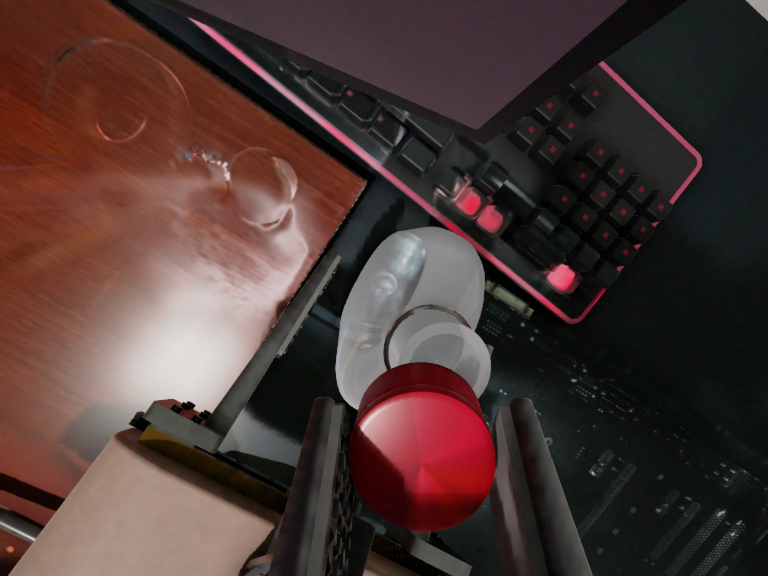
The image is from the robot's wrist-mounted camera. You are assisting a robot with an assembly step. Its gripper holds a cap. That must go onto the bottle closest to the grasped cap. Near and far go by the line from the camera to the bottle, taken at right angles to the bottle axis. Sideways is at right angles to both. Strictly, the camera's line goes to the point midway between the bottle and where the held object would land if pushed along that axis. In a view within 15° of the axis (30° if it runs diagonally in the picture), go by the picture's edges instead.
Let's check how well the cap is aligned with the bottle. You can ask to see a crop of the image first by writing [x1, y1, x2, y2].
[260, 260, 550, 550]
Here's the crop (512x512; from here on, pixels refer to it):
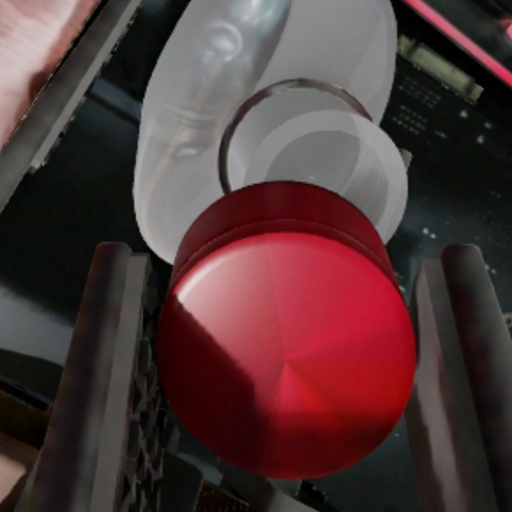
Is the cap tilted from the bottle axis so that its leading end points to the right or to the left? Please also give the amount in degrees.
right, 8 degrees
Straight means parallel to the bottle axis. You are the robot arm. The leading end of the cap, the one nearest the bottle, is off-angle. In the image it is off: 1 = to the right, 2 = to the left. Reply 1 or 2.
1
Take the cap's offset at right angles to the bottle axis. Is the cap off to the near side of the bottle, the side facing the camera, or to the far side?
far
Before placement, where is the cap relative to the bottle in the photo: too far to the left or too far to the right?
It's too far to the left.
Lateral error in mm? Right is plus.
-12.2 mm
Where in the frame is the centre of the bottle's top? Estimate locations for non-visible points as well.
[326, 193]
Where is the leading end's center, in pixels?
[282, 288]
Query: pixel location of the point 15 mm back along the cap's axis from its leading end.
[285, 346]
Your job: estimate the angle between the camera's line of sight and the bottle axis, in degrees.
23 degrees
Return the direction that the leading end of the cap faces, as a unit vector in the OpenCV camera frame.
[0.07, -0.12, 0.99]
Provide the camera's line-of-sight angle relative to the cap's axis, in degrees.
25 degrees
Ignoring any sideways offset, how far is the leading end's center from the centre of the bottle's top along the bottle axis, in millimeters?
8.4 mm
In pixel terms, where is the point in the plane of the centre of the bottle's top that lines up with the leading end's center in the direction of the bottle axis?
[271, 262]
